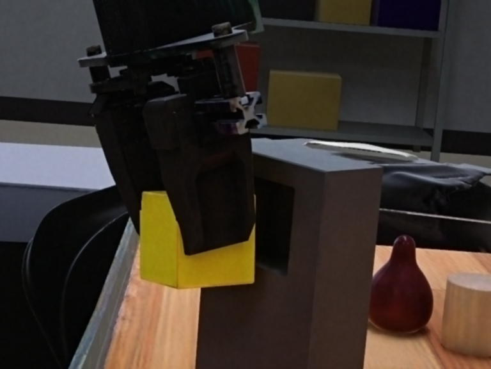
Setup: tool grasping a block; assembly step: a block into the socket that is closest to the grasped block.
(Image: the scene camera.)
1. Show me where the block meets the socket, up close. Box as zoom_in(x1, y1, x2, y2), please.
zoom_in(80, 119, 330, 369)
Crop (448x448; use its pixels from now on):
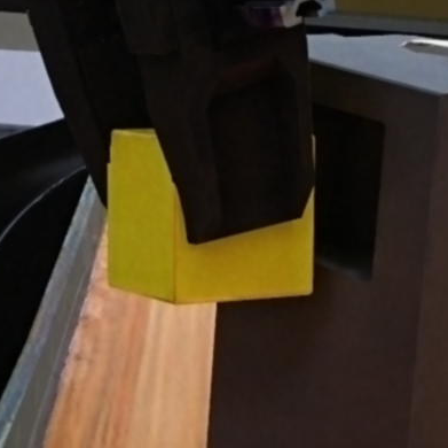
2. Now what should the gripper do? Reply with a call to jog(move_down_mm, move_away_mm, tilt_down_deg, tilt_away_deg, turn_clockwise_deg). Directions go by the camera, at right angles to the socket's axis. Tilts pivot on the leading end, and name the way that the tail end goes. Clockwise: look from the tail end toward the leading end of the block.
jog(-2.8, -8.7, 3, -8, 8)
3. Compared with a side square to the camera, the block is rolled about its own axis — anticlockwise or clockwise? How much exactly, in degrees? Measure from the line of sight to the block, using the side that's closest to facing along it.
7° clockwise
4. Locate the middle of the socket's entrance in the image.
x=327, y=187
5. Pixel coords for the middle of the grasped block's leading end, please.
x=276, y=207
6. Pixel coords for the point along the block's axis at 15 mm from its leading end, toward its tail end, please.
x=207, y=211
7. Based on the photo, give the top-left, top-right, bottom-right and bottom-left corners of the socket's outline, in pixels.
x=285, y=94, x=385, y=123, x=371, y=284, x=274, y=246
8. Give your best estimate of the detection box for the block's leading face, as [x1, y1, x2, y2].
[238, 125, 316, 295]
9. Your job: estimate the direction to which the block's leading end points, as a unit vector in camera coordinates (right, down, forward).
[0.85, -0.02, 0.52]
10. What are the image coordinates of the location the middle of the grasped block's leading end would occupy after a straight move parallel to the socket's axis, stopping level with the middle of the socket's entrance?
x=300, y=205
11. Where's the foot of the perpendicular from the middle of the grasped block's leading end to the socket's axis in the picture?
x=303, y=189
